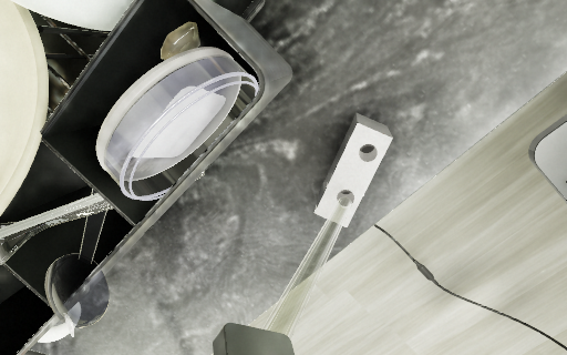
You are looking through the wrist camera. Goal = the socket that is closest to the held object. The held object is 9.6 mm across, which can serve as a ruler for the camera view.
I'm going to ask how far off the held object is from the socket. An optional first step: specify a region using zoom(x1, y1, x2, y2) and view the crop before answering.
zoom(280, 140, 400, 260)
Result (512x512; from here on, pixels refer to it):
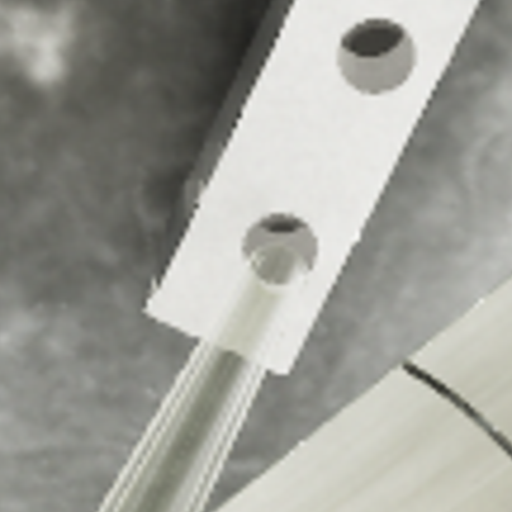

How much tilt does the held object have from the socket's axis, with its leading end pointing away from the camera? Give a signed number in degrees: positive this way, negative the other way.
4

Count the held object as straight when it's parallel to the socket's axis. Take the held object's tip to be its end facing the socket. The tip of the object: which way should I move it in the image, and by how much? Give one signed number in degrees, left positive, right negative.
7°

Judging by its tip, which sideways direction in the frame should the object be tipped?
Left

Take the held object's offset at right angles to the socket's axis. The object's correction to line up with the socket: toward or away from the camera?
Toward

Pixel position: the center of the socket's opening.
(280, 249)

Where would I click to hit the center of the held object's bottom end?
(277, 271)

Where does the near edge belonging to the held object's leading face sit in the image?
(279, 243)

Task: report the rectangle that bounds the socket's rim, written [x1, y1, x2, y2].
[242, 213, 318, 284]

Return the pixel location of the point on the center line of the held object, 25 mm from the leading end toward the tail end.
(253, 317)

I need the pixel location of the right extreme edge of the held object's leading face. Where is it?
(307, 274)

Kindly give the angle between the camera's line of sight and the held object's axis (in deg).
18°

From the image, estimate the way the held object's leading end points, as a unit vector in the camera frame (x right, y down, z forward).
[0.29, -0.21, 0.93]

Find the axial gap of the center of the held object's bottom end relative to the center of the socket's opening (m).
0.006 m

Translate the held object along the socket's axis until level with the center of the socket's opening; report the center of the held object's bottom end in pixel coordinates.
(278, 259)

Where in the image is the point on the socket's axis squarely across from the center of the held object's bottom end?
(279, 260)

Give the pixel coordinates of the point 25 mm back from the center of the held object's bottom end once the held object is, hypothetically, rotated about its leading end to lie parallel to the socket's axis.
(275, 330)
